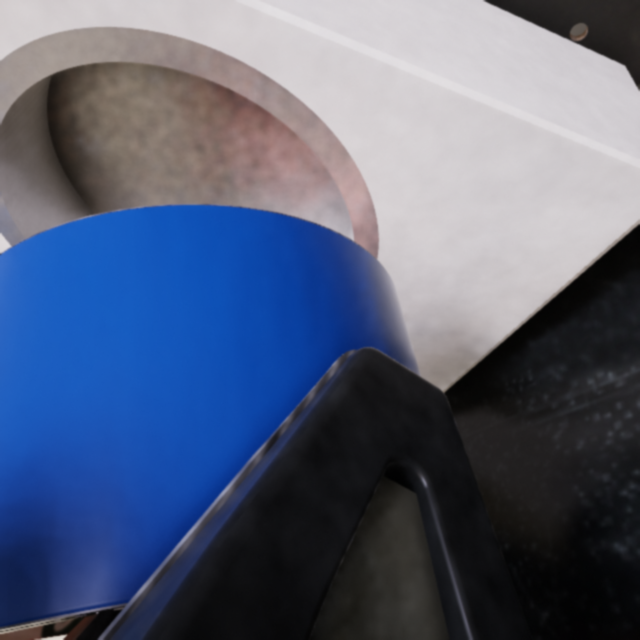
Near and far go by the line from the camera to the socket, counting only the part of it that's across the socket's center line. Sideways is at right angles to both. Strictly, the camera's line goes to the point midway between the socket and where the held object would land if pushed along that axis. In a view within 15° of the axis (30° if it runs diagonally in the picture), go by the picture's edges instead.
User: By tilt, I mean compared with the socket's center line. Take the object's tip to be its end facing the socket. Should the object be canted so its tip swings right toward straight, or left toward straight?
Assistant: Right
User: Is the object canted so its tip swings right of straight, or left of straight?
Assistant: Left
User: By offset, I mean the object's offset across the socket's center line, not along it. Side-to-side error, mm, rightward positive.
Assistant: 11.9 mm
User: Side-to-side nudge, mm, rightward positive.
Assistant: -11.9 mm
